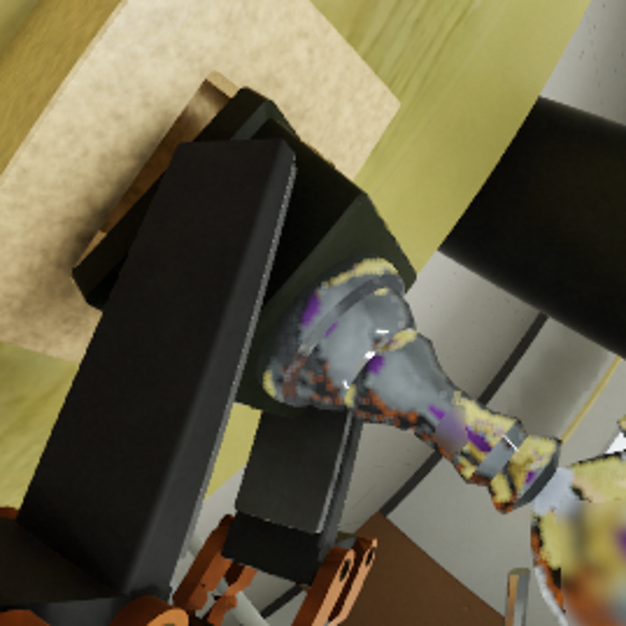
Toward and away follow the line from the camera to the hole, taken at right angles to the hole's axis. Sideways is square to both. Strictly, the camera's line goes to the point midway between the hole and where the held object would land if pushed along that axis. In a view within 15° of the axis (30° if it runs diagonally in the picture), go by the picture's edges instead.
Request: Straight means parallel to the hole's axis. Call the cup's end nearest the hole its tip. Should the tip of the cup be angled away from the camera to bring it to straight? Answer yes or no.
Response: yes
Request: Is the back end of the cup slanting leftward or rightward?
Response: It slants rightward.
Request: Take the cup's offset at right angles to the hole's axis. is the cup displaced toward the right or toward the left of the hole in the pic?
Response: toward the left
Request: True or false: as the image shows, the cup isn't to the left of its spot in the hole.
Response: False
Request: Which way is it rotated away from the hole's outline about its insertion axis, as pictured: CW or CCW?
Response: CW
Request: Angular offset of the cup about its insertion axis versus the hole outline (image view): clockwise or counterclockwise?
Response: clockwise
